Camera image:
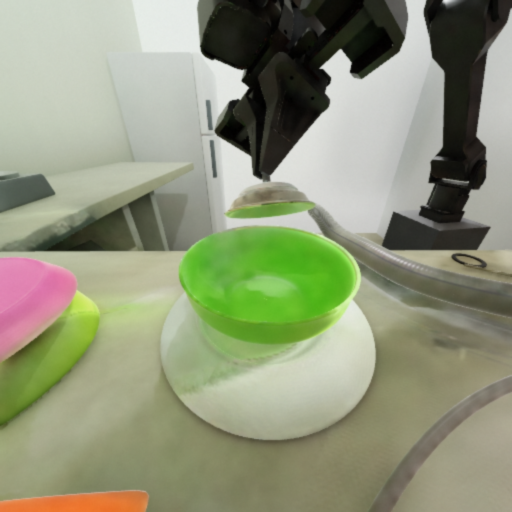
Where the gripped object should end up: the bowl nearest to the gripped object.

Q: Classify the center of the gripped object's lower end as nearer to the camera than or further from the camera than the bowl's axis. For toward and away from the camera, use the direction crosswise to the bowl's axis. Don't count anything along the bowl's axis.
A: Further

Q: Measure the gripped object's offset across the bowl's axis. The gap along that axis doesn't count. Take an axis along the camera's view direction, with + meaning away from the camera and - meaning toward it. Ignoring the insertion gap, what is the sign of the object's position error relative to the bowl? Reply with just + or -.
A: +

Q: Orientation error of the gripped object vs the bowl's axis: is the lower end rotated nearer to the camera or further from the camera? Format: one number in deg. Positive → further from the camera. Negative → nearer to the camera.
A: -26

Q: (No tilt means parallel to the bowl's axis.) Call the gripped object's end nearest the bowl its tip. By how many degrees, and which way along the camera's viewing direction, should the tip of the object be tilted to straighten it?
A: 26° away from the camera

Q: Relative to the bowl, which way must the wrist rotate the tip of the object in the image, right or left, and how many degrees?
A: Left, 7 degrees
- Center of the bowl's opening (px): [268, 257]
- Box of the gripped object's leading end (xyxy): [224, 202, 315, 218]
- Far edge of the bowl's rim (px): [269, 226]
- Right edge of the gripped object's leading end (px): [314, 207]
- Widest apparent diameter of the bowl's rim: 174 px
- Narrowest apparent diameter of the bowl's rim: 95 px
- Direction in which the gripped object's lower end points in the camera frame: [0.10, 0.99, 0.07]
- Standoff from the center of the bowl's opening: 38.1 mm
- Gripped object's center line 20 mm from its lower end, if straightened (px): [270, 189]
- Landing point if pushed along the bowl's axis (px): [268, 248]
